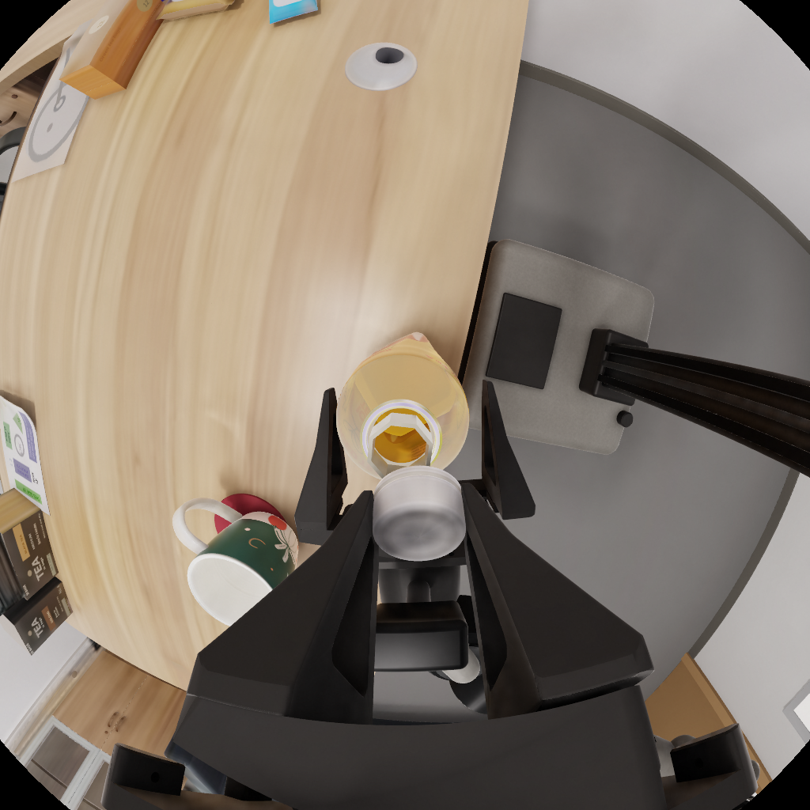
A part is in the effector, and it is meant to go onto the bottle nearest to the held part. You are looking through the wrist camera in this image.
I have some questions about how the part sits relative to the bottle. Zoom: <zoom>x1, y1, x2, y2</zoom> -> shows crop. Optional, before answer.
<zoom>320, 350, 520, 550</zoom>
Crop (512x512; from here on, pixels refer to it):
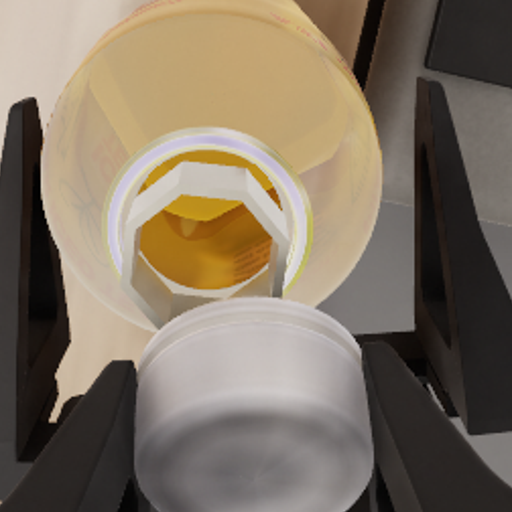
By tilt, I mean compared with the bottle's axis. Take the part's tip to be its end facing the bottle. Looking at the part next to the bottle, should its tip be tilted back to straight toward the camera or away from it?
Its tip should be tilted back away from the camera.
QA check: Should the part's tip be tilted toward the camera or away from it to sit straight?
The tip should be tilted 18° away from the camera.
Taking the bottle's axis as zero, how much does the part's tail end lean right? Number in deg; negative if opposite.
+1
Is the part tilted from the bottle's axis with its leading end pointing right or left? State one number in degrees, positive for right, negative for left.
-1
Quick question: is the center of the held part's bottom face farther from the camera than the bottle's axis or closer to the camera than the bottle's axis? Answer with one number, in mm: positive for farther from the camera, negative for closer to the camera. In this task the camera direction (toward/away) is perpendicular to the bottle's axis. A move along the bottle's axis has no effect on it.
+12.3
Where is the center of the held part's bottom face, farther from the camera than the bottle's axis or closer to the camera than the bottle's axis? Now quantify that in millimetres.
Farther, 12.3 mm
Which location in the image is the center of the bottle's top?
(203, 265)
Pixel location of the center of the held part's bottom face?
(251, 383)
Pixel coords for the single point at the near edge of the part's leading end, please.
(255, 296)
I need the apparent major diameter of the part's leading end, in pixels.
230 px
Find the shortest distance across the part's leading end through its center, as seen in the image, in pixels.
159 px
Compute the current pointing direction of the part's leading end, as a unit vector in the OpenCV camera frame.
[0.00, -0.51, 0.86]
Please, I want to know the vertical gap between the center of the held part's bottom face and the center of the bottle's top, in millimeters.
10.9 mm
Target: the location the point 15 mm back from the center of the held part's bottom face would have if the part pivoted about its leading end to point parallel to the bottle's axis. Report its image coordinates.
(253, 443)
